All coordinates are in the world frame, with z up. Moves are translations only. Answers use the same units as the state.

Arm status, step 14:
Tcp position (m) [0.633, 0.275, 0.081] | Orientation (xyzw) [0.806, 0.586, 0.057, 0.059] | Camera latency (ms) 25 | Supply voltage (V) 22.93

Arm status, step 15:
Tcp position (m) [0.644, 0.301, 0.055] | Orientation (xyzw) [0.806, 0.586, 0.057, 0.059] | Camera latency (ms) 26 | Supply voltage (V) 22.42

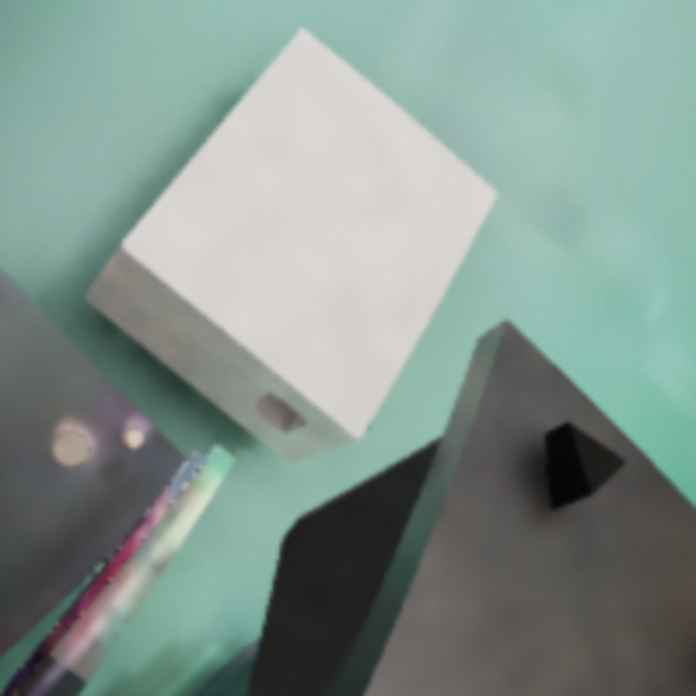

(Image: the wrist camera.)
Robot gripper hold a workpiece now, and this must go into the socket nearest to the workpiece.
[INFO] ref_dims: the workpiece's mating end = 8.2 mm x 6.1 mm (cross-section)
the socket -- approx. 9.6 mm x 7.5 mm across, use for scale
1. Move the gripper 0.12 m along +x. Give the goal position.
[0.764, 0.301, 0.055]
